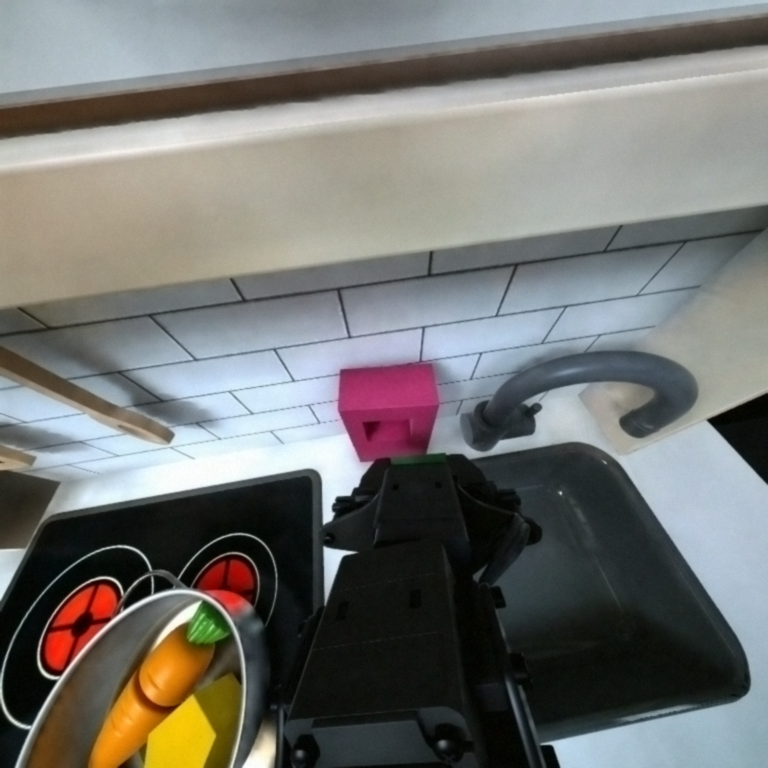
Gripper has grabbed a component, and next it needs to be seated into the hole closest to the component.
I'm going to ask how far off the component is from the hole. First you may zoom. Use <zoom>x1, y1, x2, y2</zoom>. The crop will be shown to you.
<zoom>340, 340, 530, 530</zoom>
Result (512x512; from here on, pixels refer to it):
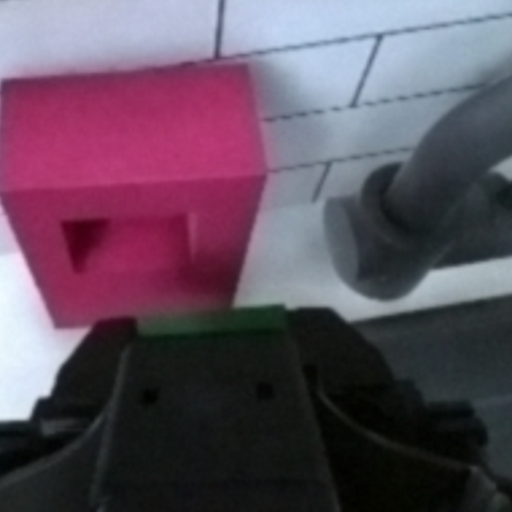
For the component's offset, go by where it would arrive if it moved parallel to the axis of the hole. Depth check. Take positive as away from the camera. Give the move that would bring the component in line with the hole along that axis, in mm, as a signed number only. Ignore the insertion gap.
+3
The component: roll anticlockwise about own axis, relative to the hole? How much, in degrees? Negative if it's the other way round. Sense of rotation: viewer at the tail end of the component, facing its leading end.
+6
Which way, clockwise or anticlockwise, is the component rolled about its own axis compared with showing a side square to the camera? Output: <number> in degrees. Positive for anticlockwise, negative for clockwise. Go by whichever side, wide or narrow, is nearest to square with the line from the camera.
+1
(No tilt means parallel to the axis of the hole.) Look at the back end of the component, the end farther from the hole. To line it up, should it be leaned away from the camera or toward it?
Toward it
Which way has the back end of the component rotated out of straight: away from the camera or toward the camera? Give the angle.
Away from the camera, 13°
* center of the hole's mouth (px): (131, 245)
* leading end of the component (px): (211, 316)
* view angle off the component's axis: 86 deg
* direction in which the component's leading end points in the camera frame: [-0.06, -0.93, 0.36]
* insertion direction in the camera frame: [-0.04, -0.83, 0.55]
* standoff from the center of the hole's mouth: 24 mm
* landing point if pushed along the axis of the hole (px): (201, 235)
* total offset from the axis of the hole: 21 mm
